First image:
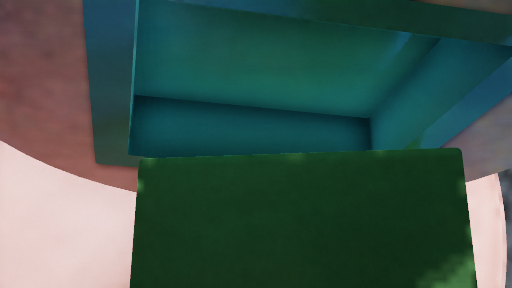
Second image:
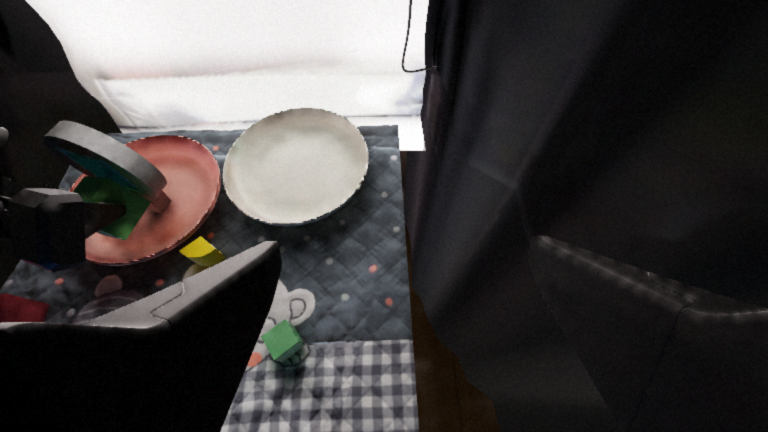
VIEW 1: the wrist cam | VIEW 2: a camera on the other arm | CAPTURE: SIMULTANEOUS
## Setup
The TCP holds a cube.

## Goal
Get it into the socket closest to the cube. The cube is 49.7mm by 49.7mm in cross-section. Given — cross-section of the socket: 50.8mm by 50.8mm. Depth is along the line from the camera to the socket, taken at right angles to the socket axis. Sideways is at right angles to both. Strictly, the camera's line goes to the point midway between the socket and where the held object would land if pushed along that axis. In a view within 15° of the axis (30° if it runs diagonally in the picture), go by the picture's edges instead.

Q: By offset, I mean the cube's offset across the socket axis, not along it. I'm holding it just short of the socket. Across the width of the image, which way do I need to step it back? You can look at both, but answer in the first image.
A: To the left.

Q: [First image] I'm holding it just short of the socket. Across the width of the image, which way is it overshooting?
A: To the right.

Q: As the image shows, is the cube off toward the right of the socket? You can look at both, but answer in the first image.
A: Yes

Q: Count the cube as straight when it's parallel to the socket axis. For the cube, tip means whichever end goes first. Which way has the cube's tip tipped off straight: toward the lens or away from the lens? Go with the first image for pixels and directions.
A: Toward the lens, by 3.7°.

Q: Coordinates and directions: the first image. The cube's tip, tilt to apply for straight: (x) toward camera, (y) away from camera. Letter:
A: y

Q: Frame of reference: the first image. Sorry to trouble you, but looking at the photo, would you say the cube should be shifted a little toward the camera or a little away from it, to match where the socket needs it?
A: toward
